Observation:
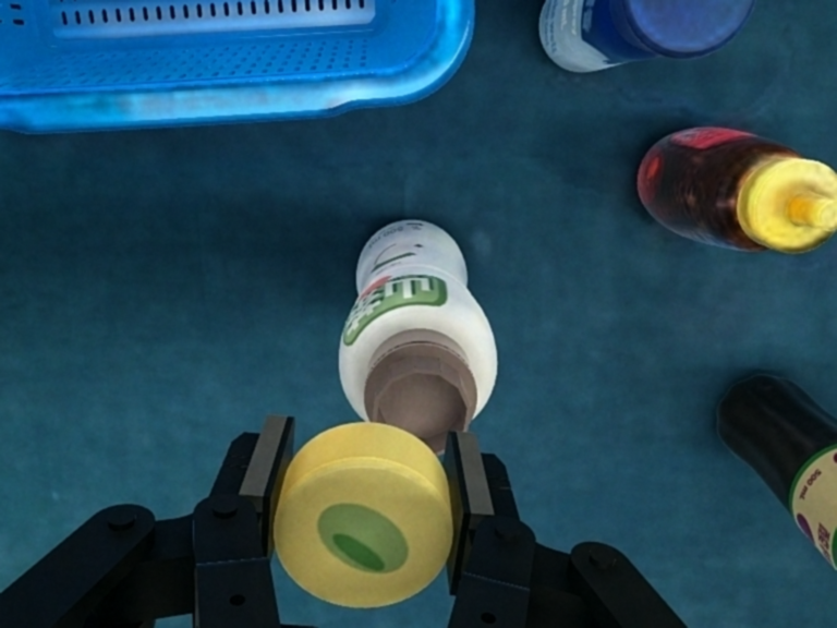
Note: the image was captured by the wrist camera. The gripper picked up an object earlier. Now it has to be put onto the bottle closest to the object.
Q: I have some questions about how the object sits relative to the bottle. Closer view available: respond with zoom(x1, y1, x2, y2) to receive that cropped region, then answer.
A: zoom(110, 228, 510, 628)
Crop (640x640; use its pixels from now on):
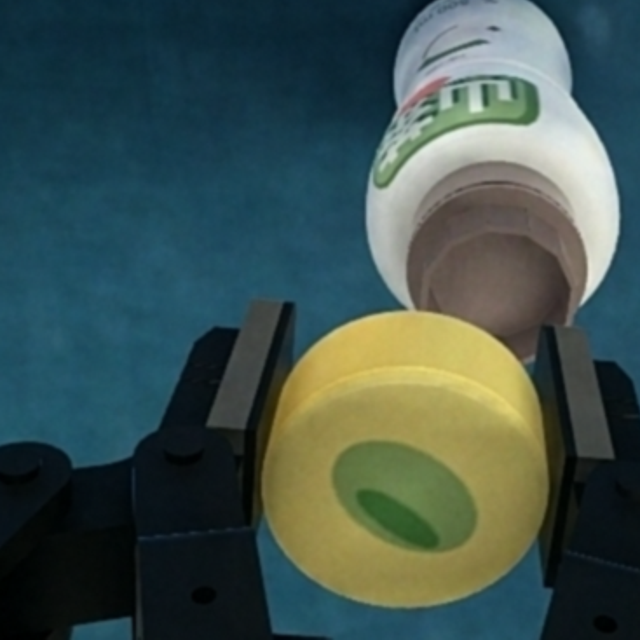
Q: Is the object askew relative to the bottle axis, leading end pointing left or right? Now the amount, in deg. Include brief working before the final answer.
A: Leading end at (409, 423)
10 mm back along its center line: (407, 463)
If it were straight, that would be at (407, 458)
The difference has a component of 0.1 px right
At about 6.92 px/mm, that's 0.1 / 6.92 = 0.0 mm
Its rear end leans asin(0.0 / 10) = 0° that way
=> 0°
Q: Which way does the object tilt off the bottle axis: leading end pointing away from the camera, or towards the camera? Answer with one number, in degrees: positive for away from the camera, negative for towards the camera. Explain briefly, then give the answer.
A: If it were straight, the object would be seen about 30° from end-on
It's seen about 34° from end-on
Its rear end leans 34 - 30 = 4° away from the camera, so its leading end points towards the camera
=> -4
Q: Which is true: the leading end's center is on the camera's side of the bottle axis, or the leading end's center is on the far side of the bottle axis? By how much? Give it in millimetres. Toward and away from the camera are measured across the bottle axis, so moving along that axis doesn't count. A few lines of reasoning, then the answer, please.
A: Leading end at (409, 423), bottle at (498, 299)
Gap along the axis ≈ 77.8 mm
Pushed straight on, it lands at (424, 237)
Its miss has a component of 61.9 px towards the camera
Scale that way ≈ 4.3 px/mm
Offset = 61.9 / 4.3 = 14.4 mm
=> camera's side, 14.4 mm
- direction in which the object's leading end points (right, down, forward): [-0.03, -0.36, 0.93]
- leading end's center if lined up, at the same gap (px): (513, 504)
